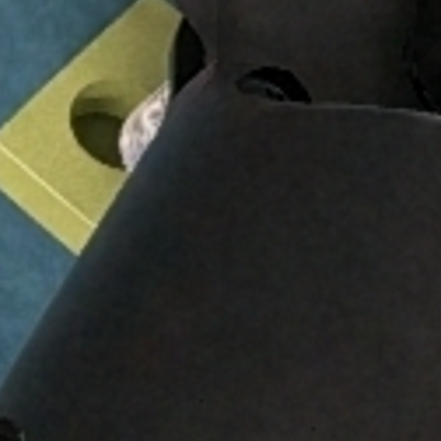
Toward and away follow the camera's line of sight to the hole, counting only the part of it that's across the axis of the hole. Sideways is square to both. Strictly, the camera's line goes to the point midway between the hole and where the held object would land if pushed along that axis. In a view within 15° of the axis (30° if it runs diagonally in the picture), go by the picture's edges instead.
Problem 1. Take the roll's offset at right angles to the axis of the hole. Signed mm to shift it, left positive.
18.7 mm

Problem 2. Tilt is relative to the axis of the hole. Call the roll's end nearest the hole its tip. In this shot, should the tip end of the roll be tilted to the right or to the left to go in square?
It should be tilted to the right.

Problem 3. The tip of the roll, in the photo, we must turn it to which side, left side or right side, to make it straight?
right

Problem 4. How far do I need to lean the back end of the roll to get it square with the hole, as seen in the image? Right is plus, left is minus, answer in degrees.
-12°

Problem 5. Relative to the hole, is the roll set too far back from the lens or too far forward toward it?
Too far forward toward the lens, 5.2 mm.
